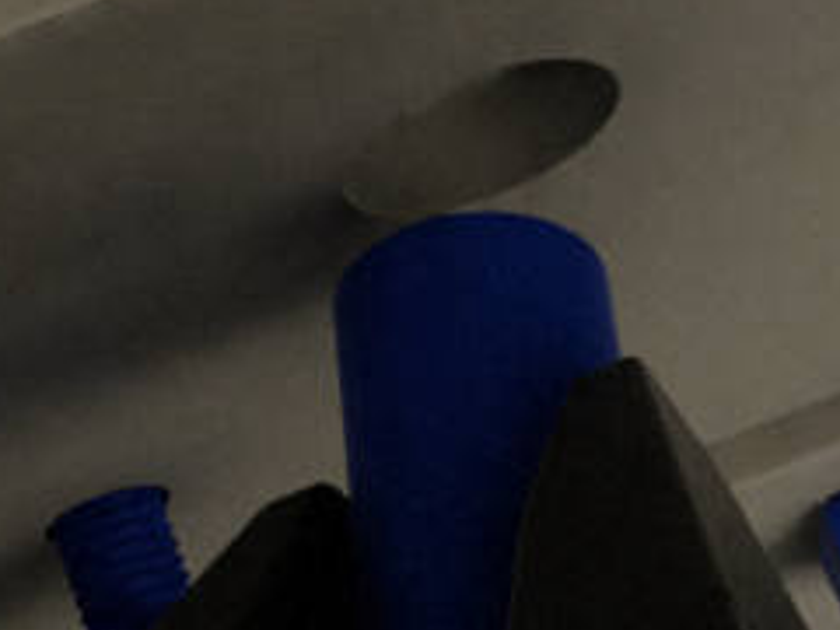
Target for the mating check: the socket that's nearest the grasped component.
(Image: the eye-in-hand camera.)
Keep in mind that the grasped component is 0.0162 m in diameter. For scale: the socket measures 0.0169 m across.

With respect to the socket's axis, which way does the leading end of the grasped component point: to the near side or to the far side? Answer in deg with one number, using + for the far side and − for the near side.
17
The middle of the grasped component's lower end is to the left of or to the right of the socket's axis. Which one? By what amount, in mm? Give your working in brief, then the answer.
Leading end at (470, 293), socket at (483, 142)
Gap along the axis ≈ 7.9 mm
Pushed straight in, it lands at (424, 178)
Its miss has a component of 68.7 px left
Scale that way ≈ 16.87 px/mm
Offset = 68.7 / 16.87 = 4.1 mm
Final answer: 4.1 mm left
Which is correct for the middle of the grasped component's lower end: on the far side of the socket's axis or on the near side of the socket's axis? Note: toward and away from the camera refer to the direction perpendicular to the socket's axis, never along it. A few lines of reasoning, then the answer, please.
Leading end at (470, 293), socket at (483, 142)
Gap along the axis ≈ 7.9 mm
Pushed straight in, it lands at (424, 178)
Its miss has a component of 11.7 px to the far side
Scale that way ≈ 6.77 px/mm
Offset = 11.7 / 6.77 = 1.7 mm
Final answer: far side
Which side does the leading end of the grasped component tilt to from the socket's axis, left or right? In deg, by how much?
11° right
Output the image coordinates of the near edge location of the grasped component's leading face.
(444, 209)
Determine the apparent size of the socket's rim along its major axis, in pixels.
292
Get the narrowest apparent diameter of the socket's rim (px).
117
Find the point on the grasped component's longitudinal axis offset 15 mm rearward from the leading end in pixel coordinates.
(498, 507)
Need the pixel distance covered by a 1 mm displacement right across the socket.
16.9
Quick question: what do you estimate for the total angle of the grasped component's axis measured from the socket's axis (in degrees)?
21
